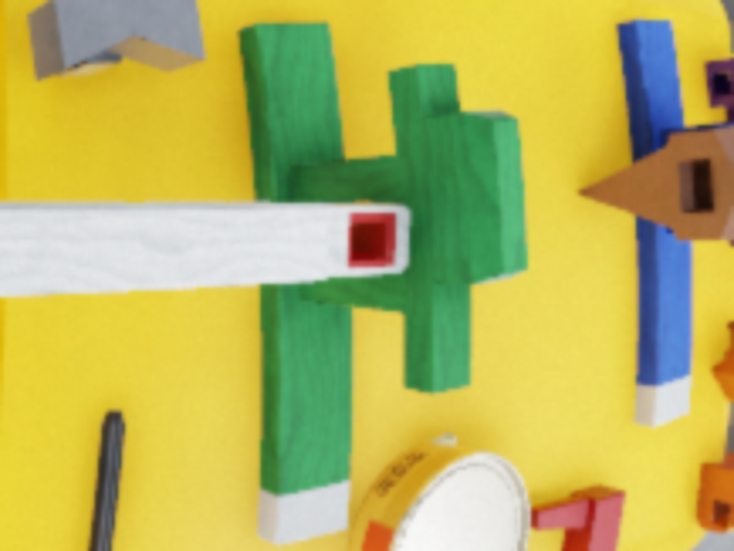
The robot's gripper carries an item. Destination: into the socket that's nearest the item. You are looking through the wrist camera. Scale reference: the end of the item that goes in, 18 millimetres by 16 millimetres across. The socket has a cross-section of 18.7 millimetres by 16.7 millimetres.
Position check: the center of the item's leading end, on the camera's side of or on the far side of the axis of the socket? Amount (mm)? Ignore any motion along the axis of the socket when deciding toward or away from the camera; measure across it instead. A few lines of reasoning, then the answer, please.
Leading end at (392, 236), socket at (695, 186)
Gap along the axis ≈ 168.7 mm
Pushed straight in, it lands at (700, 186)
Its miss has a component of 4.4 px towards the camera
Scale that way ≈ 1.97 px/mm
Offset = 4.4 / 1.97 = 2.2 mm
Final answer: camera's side, 2.2 mm

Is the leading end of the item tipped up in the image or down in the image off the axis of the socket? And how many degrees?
down, 4°

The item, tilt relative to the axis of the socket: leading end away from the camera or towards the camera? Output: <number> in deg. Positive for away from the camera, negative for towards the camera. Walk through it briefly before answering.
Leading end at (392, 236)
50 mm back along its center line: (268, 240)
If it were straight, that would be at (250, 256)
The difference has a component of 17.4 px towards the camera
At about 1.98 px/mm, that's 17.4 / 1.98 = 8.8 mm
Its rear end leans asin(8.8 / 50) = 10° that way, so its leading end points away from the camera
Final answer: 10

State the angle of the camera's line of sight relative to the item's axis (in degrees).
41°

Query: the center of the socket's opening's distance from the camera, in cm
42.7 cm

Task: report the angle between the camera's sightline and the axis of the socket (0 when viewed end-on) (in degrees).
33°
